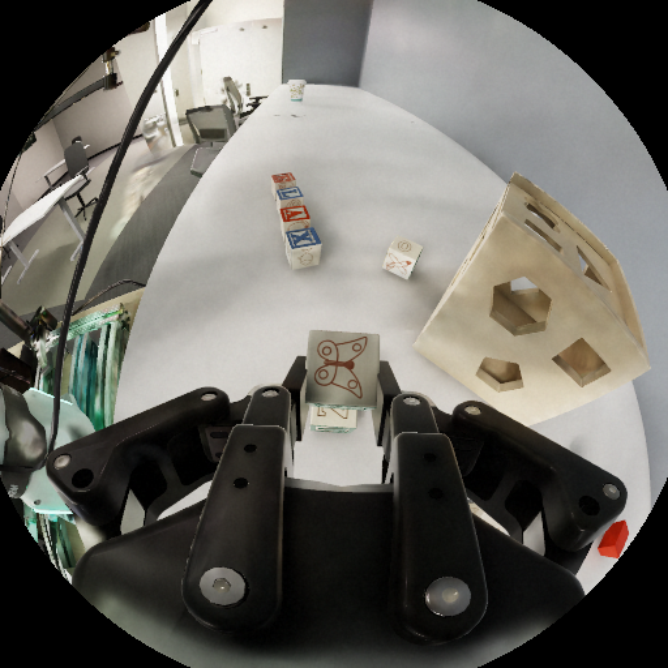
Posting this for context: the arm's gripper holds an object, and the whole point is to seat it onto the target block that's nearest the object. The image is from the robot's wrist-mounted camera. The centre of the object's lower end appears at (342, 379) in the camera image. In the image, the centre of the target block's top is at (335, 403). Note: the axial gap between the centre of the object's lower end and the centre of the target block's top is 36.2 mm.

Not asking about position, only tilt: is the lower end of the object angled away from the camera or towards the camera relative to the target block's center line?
away
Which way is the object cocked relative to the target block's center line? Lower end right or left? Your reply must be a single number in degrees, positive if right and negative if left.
+2
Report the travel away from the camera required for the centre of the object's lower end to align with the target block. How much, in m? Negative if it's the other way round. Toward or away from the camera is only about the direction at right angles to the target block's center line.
-0.004
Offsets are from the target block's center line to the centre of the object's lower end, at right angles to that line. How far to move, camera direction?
4 mm toward the camera.
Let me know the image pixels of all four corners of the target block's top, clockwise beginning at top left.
(314, 378), (358, 382), (357, 428), (309, 425)
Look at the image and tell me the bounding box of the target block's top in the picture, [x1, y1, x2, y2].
[309, 378, 358, 428]
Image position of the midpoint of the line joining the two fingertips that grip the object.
(341, 378)
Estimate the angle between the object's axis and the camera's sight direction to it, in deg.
9°
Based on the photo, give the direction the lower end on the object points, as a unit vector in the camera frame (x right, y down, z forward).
[0.02, 0.34, 0.94]
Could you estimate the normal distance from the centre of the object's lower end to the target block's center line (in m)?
0.004 m
